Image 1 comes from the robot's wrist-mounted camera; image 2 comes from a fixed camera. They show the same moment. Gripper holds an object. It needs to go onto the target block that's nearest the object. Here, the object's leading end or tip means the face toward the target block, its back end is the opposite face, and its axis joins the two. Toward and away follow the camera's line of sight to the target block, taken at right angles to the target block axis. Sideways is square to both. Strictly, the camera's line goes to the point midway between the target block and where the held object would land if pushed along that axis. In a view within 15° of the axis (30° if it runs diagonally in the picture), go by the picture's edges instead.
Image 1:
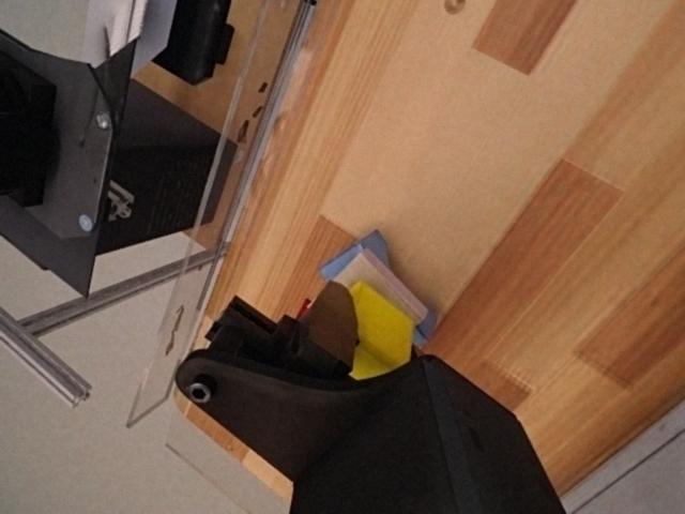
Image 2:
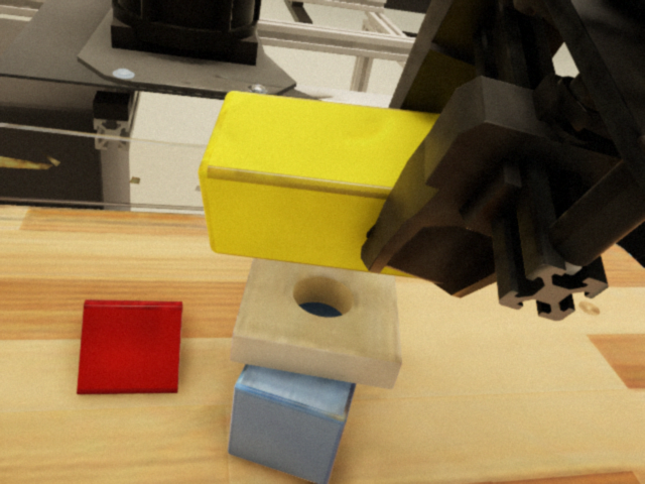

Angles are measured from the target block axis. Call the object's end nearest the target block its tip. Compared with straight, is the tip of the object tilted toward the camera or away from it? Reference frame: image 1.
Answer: The tip is tilted 7.6° toward the camera.
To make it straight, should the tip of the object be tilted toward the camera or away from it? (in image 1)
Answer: The tip should be tilted 7.6° away from the camera.
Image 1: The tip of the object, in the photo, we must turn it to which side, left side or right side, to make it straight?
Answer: right
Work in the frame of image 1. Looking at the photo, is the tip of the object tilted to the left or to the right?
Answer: To the left.
